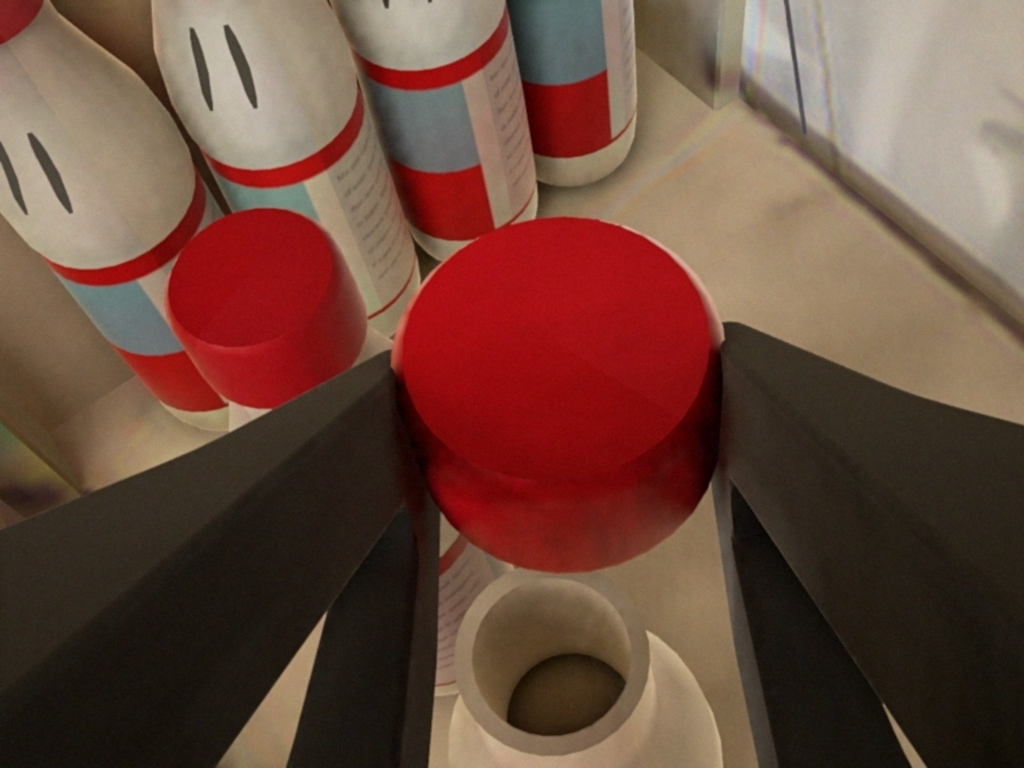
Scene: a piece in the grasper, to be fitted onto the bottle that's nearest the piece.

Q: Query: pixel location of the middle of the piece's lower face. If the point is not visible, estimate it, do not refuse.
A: [567, 430]
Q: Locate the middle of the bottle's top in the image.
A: [551, 654]
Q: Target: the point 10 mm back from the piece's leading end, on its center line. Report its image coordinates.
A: [558, 370]
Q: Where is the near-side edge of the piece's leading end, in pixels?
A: [604, 570]
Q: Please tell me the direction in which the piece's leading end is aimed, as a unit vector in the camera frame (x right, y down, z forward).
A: [0.11, 0.49, 0.87]
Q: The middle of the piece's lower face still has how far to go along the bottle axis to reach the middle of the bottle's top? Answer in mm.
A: 36.5 mm
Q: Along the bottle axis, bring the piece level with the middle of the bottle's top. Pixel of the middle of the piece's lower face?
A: [593, 577]
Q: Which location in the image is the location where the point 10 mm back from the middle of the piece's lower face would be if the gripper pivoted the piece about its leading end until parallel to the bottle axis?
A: [557, 370]
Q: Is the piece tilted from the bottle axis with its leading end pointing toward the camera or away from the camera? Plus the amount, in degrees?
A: 0 degrees
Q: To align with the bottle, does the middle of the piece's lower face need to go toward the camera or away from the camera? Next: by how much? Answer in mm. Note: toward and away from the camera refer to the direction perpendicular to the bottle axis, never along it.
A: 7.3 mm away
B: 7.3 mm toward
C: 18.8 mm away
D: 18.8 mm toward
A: B
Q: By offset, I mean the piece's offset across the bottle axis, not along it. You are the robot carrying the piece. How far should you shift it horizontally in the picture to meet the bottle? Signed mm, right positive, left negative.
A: -6.4 mm
